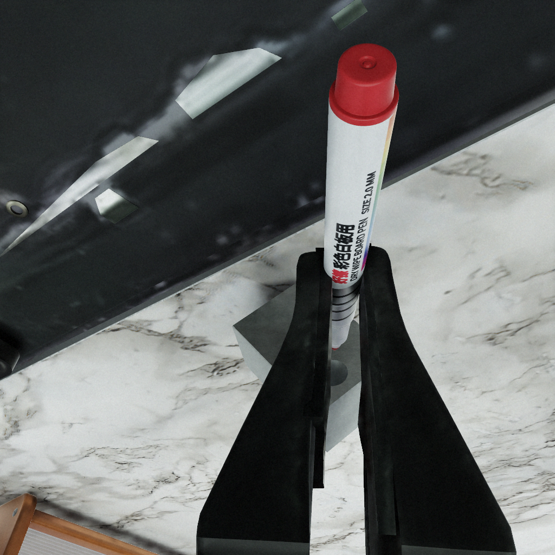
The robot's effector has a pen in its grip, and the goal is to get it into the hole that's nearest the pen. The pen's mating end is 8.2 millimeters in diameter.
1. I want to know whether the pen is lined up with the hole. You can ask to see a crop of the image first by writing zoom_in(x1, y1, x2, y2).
zoom_in(250, 280, 400, 430)
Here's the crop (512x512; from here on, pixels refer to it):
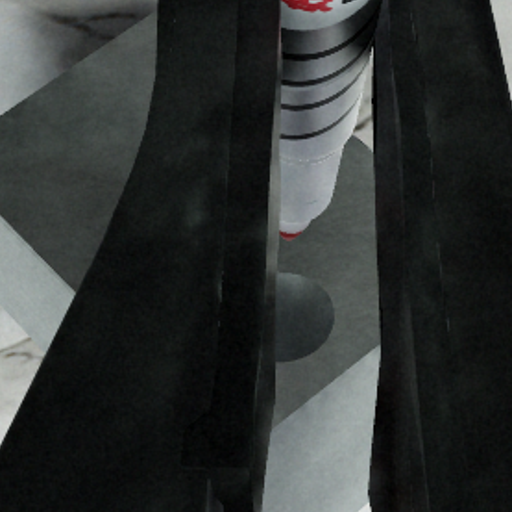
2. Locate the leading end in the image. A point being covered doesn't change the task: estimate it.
(288, 234)
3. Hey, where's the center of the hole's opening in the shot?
(281, 316)
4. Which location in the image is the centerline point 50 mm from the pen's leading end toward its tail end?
(309, 51)
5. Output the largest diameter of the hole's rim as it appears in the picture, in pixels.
107 px
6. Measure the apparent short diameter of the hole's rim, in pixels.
88 px
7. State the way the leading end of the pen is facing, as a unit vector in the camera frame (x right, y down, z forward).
[0.06, 0.43, 0.90]
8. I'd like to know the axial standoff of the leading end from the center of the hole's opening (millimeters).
15.4 mm
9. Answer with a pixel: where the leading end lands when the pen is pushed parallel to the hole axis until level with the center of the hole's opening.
(300, 315)
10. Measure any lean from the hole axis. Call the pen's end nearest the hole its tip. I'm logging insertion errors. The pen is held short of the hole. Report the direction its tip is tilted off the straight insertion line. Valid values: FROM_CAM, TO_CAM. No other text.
FROM_CAM
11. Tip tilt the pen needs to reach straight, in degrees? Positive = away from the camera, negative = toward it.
-20°
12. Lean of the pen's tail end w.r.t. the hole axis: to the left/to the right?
Right
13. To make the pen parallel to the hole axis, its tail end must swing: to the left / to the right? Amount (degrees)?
Left, 5 degrees
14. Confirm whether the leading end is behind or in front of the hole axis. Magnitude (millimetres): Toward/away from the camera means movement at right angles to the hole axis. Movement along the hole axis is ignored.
In front, 0.2 mm
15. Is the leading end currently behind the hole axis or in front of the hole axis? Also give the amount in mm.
In front, 0.2 mm
